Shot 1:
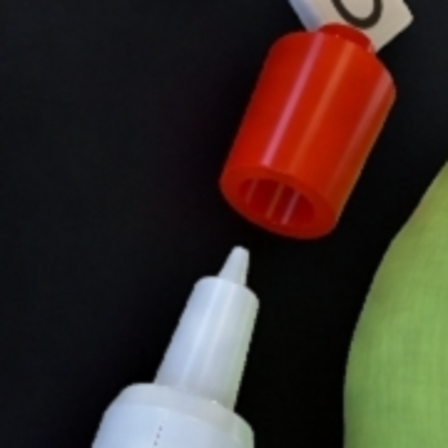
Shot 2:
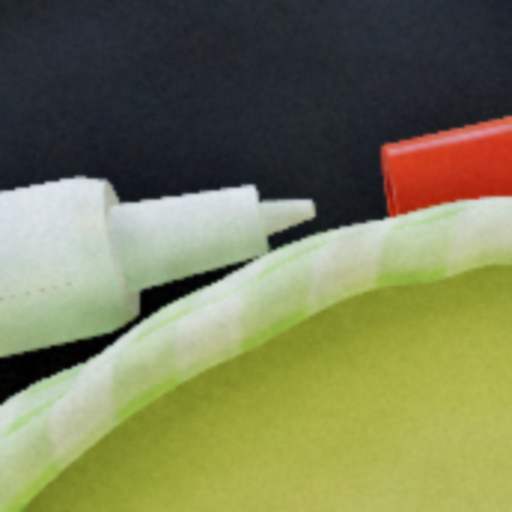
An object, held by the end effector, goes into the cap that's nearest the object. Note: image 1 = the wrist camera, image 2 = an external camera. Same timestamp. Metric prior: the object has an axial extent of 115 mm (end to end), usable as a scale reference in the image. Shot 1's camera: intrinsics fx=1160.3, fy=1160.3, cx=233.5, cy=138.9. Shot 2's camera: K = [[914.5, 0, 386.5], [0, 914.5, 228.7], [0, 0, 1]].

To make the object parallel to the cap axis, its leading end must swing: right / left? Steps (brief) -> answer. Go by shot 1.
Leading end at [241, 250]
20 mm back along its center line: [193, 397]
If it were straight, that would be at [179, 392]
The difference has a component of 14.3 px right
At about 8.63 px/mm, that's 14.3 / 8.63 = 1.7 mm
Its back end leans asin(1.7 / 20) = 5° that way, so its leading end points left
=> right
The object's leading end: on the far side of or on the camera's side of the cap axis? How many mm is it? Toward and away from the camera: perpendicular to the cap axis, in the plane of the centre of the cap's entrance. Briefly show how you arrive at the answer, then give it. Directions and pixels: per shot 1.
Shot 1: leading end at [241, 250], cap at [276, 203]
Shot 2: leading end at [314, 208], cap at [393, 213]
Let g be the gap along the axis, d the offset away from shot 1's camera, and s the offset to the right in shot 1
s ≈ -1.7 mm
In shot 1 it looks 7.1 mm out along the axis: 0.87 g + 0.49 d = 7.1
In shot 2 it looks -2.2 mm across the axis (down is positive): 0.84 d + 0.54 s = -2.2
Solving: g = 9.0 mm, d = -1.5 mm
=> 1.5 mm to the camera's side
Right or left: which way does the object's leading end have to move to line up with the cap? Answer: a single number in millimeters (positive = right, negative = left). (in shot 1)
1.7
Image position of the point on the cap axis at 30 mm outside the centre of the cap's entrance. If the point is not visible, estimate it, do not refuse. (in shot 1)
[188, 409]
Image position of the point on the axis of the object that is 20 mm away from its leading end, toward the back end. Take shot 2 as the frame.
[141, 244]
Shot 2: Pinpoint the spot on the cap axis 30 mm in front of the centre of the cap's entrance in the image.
[136, 258]
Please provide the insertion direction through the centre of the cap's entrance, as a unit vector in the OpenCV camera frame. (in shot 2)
[0.98, -0.17, 0.06]
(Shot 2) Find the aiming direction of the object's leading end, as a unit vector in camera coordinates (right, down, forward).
[0.97, -0.21, 0.13]
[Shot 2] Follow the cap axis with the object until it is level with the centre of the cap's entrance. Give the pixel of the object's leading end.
[390, 195]
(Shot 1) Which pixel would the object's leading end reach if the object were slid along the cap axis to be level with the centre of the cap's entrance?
[266, 192]
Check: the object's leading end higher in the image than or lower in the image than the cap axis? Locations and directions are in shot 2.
higher
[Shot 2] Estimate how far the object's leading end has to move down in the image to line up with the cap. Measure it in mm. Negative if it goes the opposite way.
2.2
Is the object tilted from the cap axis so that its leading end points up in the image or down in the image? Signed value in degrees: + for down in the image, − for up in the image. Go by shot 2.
-2
